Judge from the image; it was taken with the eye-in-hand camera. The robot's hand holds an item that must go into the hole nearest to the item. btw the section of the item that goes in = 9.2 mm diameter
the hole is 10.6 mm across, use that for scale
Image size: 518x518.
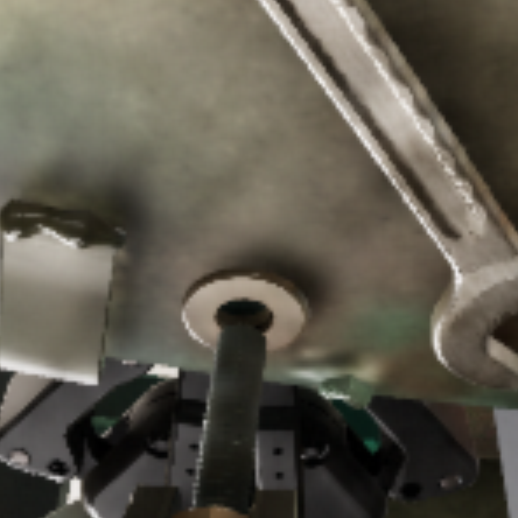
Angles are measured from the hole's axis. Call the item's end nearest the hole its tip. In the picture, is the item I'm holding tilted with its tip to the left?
No
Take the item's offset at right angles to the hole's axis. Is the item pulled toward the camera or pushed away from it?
pulled
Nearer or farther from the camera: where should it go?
farther
